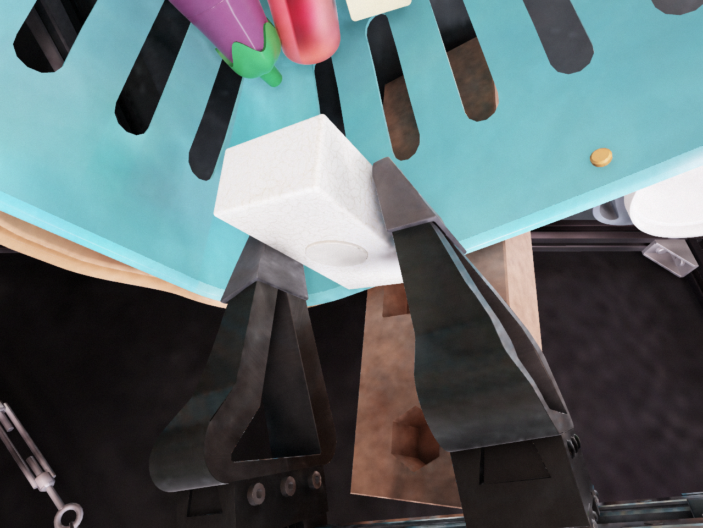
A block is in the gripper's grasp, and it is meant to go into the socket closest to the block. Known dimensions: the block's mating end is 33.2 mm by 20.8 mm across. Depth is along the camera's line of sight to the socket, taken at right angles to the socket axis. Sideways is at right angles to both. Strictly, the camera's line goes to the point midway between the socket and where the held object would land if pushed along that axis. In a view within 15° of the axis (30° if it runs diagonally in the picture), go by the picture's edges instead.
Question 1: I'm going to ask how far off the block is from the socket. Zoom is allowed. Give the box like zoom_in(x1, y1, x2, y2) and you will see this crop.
zoom_in(210, 0, 620, 410)
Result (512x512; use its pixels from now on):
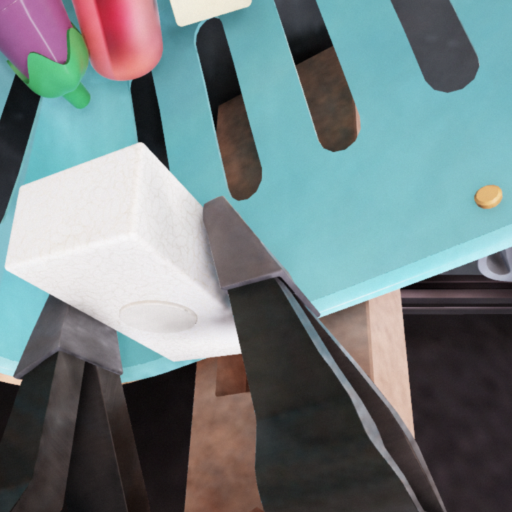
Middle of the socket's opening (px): (261, 358)
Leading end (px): (222, 323)
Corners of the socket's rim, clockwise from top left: (219, 338), (310, 317), (311, 382), (215, 397)
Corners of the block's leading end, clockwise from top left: (177, 300), (275, 282), (275, 350), (172, 362)
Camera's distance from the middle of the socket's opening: 17.6 cm
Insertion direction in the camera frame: [0.61, 0.40, 0.69]
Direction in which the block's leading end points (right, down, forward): [0.51, 0.33, 0.79]
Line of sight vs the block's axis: 34°
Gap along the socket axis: 2.0 cm
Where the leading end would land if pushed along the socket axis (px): (257, 349)
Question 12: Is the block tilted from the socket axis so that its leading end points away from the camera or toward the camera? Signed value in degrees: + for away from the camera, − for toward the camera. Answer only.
9
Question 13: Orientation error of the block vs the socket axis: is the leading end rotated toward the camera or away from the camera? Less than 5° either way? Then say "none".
Away
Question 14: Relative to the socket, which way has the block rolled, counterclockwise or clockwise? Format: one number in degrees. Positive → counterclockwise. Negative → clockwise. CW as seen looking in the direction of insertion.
-2
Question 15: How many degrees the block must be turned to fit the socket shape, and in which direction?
2° counterclockwise
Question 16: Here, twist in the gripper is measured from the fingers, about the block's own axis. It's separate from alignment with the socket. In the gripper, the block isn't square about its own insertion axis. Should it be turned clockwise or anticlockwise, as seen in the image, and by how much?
anticlockwise, 12°
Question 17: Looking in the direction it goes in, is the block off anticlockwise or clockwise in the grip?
clockwise
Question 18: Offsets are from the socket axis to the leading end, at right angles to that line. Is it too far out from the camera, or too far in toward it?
Too far out from the camera, 4 mm.
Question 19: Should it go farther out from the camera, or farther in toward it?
Farther in toward the camera, 4 mm.
